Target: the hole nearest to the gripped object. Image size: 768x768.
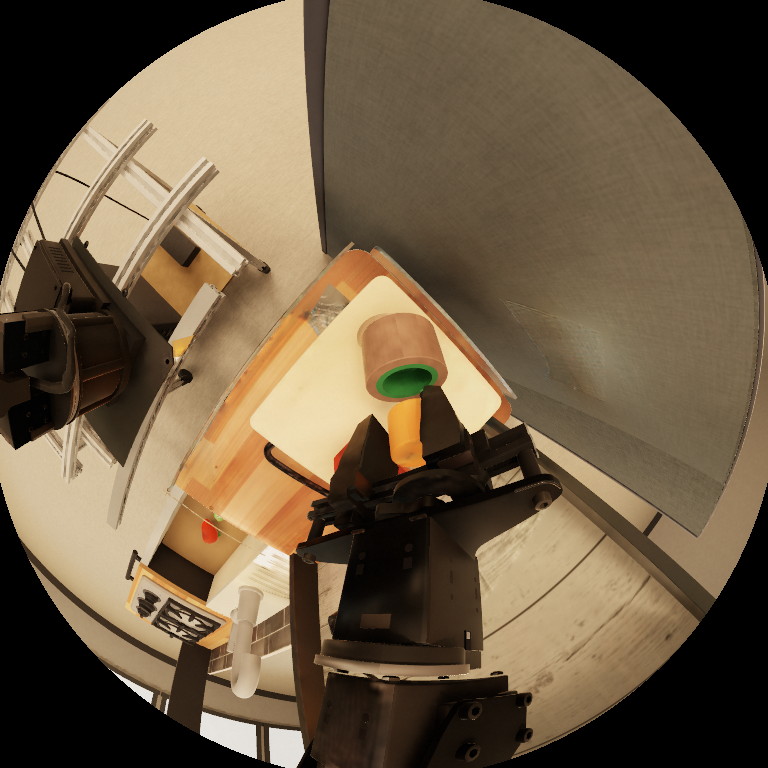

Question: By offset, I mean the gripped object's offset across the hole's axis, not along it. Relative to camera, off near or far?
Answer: Far
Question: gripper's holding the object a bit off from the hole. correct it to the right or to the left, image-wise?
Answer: to the right
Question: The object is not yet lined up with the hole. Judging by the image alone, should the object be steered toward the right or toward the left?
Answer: Toward the right
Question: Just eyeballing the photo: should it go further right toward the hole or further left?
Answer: It should go further right.
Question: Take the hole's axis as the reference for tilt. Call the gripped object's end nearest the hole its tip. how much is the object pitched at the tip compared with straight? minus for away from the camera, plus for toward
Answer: -14°
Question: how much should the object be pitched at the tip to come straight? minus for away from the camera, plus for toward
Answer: +14°
